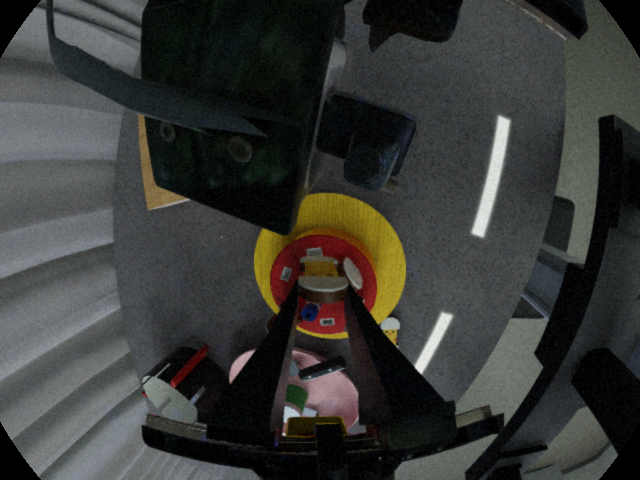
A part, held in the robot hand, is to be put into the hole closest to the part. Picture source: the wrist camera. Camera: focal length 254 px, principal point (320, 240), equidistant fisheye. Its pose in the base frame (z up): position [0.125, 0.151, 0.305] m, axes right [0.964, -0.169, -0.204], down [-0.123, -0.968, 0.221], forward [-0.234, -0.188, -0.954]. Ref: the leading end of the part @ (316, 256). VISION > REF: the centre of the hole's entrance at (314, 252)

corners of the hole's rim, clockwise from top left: (307, 250), (320, 248), (321, 254), (308, 256)
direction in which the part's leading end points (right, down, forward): [-0.06, -0.17, 0.98]
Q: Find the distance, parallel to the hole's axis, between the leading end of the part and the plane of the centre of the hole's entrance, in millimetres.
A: Can't tell exactly from this far: probably 6 to 30 mm. A closer look would settle it.
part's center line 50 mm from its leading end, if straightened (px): (299, 279)
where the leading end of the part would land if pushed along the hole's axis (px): (322, 249)
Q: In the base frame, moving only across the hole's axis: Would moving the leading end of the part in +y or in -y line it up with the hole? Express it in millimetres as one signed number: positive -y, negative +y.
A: 2.3
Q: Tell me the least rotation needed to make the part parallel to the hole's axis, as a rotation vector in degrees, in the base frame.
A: [1, -15, 0]
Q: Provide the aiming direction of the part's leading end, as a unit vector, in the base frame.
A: [-0.26, -0.01, -0.96]
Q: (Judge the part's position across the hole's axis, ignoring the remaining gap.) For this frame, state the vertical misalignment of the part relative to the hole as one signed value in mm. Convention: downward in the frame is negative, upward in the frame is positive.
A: +3.6 mm
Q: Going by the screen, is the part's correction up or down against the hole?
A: The correction is down on the screen.
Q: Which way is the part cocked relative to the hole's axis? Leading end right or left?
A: left
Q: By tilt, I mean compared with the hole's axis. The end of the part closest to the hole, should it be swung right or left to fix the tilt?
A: It should be swung right.
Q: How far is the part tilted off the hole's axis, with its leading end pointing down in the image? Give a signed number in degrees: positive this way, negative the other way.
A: 3
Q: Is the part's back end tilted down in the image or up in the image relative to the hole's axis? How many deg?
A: up, 3 deg
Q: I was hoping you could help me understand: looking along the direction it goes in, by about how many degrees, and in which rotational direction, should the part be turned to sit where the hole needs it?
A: 12° counterclockwise
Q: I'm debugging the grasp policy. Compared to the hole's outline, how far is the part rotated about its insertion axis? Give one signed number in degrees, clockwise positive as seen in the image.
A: 12°
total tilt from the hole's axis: 15 deg
